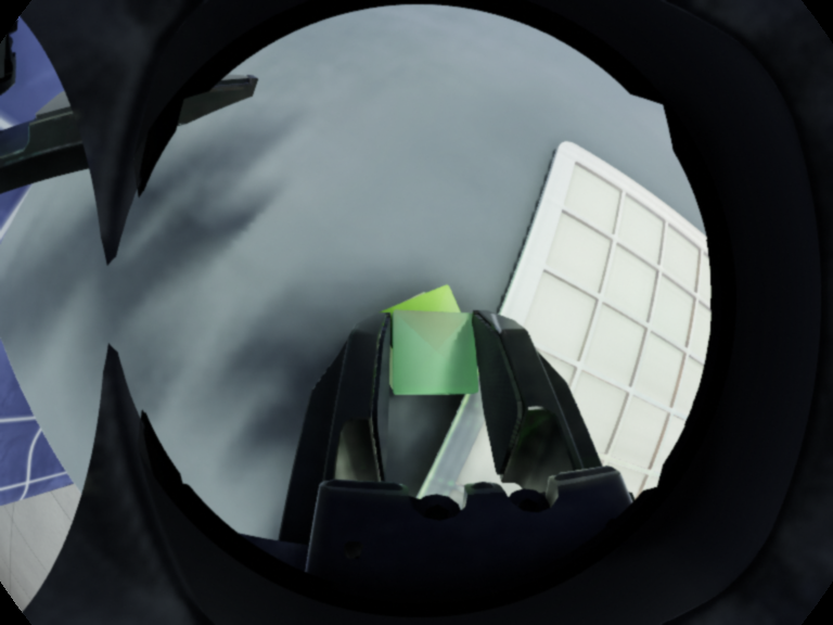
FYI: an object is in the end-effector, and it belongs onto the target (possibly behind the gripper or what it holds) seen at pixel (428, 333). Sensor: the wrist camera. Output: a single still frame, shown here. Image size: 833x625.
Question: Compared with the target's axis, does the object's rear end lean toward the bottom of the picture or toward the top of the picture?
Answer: up
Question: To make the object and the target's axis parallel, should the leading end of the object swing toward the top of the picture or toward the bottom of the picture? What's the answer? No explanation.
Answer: up
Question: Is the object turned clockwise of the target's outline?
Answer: Yes.
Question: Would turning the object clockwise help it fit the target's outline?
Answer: No.
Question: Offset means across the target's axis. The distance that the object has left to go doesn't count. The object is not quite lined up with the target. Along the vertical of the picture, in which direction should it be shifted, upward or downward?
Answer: Upward
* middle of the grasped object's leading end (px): (433, 353)
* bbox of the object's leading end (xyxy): [392, 312, 475, 394]
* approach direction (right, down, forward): [-0.07, 0.15, 0.99]
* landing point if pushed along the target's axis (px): (431, 354)
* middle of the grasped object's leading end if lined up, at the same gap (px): (430, 332)
